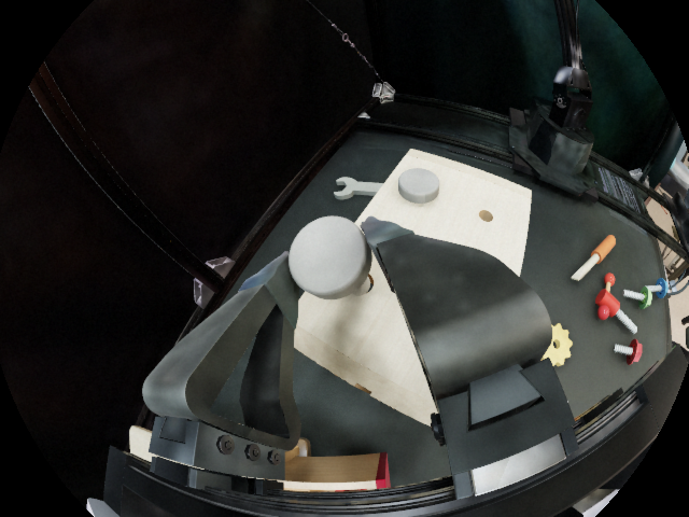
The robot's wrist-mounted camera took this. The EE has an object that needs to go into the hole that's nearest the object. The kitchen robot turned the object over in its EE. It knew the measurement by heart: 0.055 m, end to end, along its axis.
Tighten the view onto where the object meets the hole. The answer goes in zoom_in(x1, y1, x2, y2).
zoom_in(290, 200, 430, 340)
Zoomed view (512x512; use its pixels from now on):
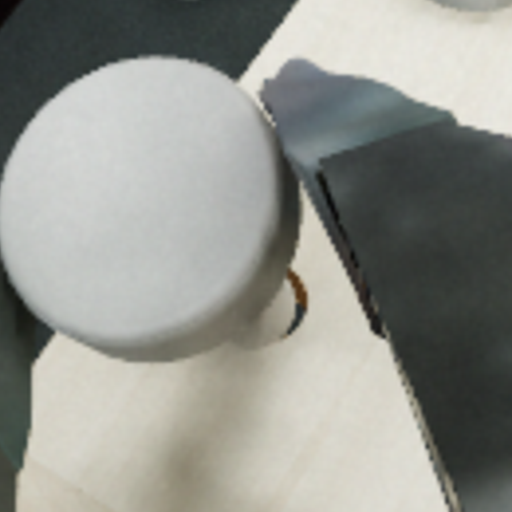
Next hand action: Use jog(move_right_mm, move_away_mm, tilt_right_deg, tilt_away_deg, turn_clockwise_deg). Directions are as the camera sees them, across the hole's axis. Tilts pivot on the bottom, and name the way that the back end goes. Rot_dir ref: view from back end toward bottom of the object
jog(1.8, 5.7, 10, 10, 0)
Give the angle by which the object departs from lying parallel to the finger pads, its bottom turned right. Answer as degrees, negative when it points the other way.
1
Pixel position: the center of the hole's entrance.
(262, 302)
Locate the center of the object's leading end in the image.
(252, 307)
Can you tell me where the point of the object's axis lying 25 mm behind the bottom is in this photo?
(208, 265)
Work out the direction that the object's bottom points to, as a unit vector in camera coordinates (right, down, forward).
[0.29, 0.32, 0.90]
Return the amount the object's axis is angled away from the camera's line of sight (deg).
19
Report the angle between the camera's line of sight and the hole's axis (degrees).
27
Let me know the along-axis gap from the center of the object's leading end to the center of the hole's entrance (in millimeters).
10.6
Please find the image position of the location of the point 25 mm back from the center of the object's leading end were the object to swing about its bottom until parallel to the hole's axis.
(231, 229)
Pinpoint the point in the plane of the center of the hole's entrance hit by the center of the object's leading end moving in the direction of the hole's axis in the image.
(259, 333)
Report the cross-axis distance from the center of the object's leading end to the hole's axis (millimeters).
6.0
